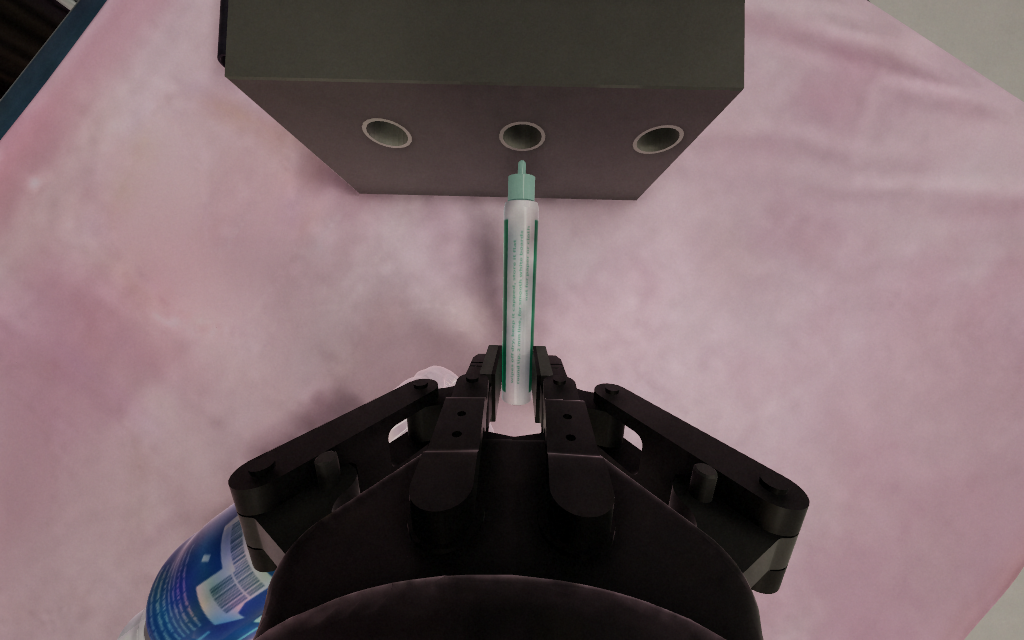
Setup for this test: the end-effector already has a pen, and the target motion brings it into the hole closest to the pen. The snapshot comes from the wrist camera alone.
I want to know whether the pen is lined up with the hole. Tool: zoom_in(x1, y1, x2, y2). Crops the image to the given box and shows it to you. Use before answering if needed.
zoom_in(390, 90, 590, 290)
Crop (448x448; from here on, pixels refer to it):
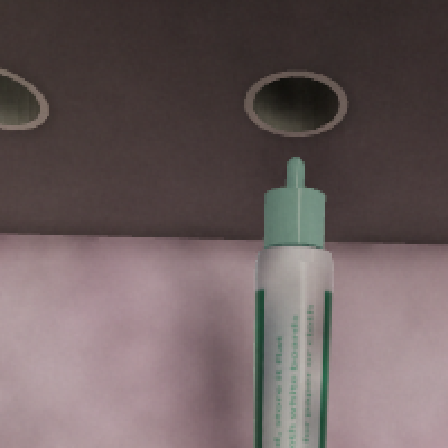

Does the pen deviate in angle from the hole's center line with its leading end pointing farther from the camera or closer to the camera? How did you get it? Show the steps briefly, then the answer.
If it were straight, the pen would be seen about 60° from end-on
It's seen about 73° from end-on
Its rear end leans 73 - 60 = 13° farther from the camera, so its leading end points closer to the camera
Answer: closer

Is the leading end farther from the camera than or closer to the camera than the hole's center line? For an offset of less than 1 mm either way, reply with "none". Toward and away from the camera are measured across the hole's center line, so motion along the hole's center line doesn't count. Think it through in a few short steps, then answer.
Leading end at [295, 157], hole at [296, 106]
Gap along the axis ≈ 6.9 mm
Pushed straight in, it lands at [296, 124]
Its miss has a component of 17.8 px farther from the camera
Scale that way ≈ 3.1 px/mm
Offset = 17.8 / 3.1 = 5.7 mm
Answer: farther

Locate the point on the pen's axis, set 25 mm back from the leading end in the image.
[292, 285]

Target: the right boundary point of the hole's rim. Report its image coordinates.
[339, 106]

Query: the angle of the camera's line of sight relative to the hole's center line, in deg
57

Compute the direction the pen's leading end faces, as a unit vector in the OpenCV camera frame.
[0.02, -0.98, -0.19]

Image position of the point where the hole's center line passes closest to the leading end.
[295, 140]

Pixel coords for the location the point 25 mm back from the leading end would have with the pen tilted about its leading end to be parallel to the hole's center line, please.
[292, 278]
